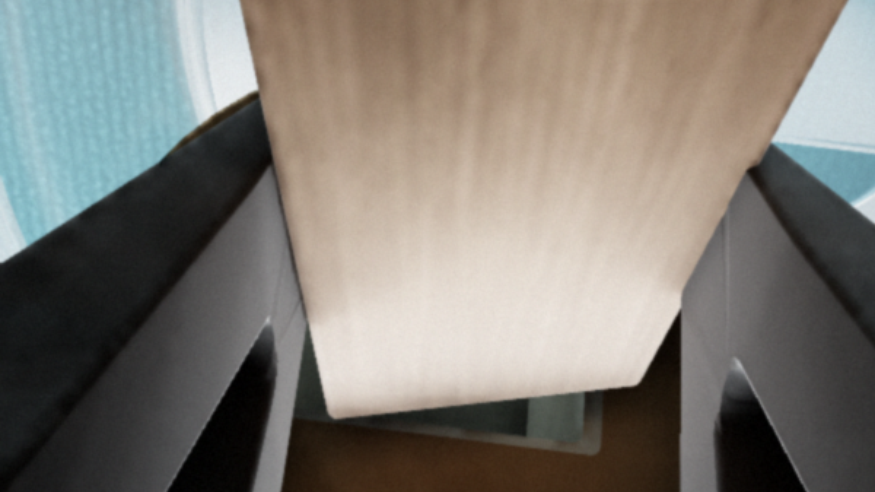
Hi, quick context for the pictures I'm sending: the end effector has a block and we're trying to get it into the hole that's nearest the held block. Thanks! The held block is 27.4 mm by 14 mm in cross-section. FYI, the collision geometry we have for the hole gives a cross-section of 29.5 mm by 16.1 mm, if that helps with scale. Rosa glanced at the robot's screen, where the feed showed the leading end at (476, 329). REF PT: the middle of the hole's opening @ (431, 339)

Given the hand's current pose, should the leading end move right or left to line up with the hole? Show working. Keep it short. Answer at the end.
Leading end at (476, 329), hole at (431, 339)
Gap along the axis ≈ 4.6 mm
Pushed straight in, it lands at (468, 346)
Its miss has a component of 38.1 px right
Scale that way ≈ 10.76 px/mm
Offset = 38.1 / 10.76 = 3.5 mm
Final answer: left
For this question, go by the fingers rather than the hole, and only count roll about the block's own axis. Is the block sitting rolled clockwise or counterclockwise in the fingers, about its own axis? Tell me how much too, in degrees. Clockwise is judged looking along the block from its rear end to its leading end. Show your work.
Across its leading end, its midline runs from (322, 345) to (626, 314)
Square in the fingers, that would run from (323, 315) to (629, 344)
So it's rolled about 12° counterclockwise
Final answer: counterclockwise, 12°
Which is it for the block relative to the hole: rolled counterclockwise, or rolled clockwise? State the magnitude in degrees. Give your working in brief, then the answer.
Across its leading end, its midline runs from (322, 345) to (626, 314)
Matched to the hole, that would run from (323, 315) to (628, 344)
So it's rolled about 12° counterclockwise
Final answer: counterclockwise, 12°
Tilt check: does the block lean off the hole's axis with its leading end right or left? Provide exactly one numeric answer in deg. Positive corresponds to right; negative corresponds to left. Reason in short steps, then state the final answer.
Leading end at (476, 329)
30 mm back along its center line: (500, 156)
If it were straight, that would be at (546, 171)
The difference has a component of 48.1 px left
At about 15.33 px/mm, that's 48.1 / 15.33 = 3.1 mm
Its rear end leans asin(3.1 / 30) = 6° that way, so its leading end points right
Final answer: 6
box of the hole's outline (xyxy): [257, 238, 589, 443]
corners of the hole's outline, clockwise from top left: (285, 238), (589, 281), (582, 443), (257, 402)
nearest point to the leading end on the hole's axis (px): (436, 322)
